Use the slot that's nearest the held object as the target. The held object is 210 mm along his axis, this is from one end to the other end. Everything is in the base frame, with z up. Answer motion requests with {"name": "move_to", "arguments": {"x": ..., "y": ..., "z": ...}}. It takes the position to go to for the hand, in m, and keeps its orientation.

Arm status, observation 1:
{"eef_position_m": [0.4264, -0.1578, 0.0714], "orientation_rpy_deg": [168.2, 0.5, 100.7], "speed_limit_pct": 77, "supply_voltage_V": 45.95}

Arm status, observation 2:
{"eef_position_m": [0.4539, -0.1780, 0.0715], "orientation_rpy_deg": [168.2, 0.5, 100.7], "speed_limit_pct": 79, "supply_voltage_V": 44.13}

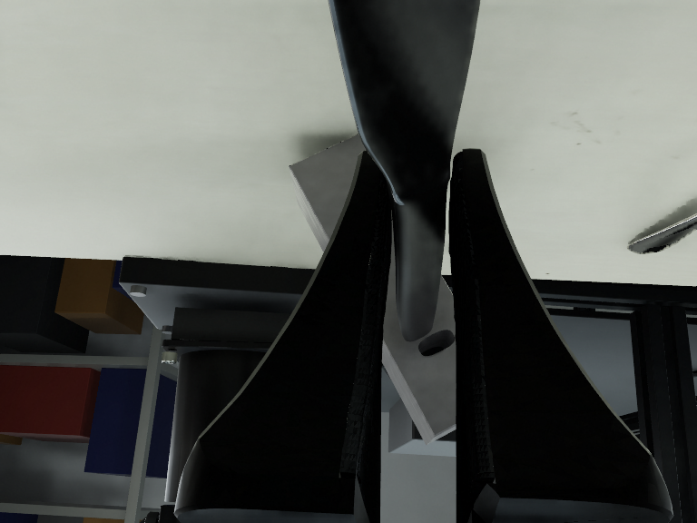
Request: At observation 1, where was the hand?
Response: [0.4264, -0.1578, 0.0714]
